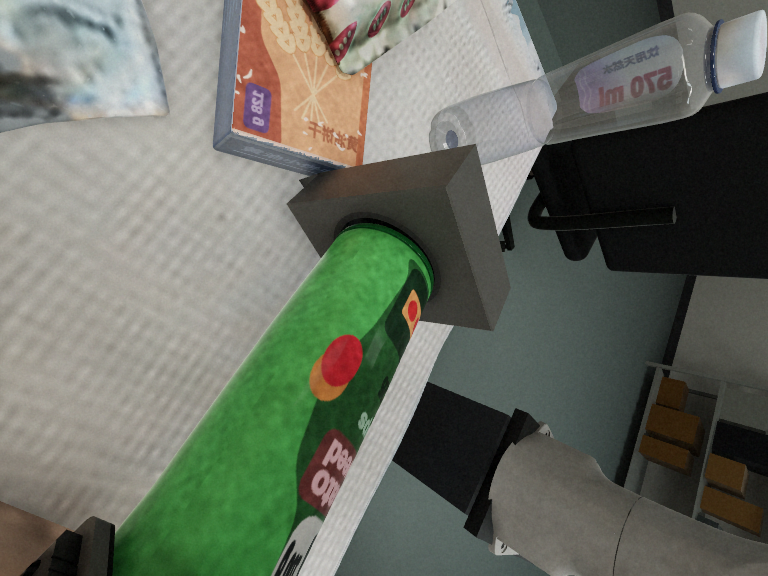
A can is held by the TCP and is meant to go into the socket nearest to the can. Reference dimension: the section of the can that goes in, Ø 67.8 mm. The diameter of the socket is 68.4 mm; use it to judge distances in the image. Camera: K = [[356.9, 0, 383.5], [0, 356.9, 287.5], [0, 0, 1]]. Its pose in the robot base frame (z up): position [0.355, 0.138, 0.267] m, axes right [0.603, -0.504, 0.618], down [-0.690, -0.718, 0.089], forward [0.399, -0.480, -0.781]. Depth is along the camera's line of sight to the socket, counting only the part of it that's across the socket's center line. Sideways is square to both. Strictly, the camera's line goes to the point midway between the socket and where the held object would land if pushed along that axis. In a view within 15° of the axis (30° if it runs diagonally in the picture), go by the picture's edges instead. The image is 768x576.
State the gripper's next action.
Swing the can's rear end 3° to the left and 4° away from the viewer, pivoting on its leading end. Move the can 0.7 mm to the left and 1.4 mm away from the viewer. Then guide it straight in.

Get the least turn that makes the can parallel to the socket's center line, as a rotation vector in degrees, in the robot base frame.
[0, -5, -1]

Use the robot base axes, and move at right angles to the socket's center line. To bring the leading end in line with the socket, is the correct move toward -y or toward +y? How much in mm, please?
-y, 0.1 mm

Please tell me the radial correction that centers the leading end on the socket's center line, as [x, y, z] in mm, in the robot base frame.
[-0.3, -0.1, -1.5]
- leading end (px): (383, 267)
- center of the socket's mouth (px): (384, 263)
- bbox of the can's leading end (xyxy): [335, 222, 434, 304]
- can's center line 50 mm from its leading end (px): (345, 329)
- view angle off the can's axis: 51°
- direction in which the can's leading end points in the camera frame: [0.40, -0.70, 0.60]
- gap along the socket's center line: 4.3 mm
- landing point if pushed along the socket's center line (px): (386, 262)
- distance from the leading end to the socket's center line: 1.5 mm
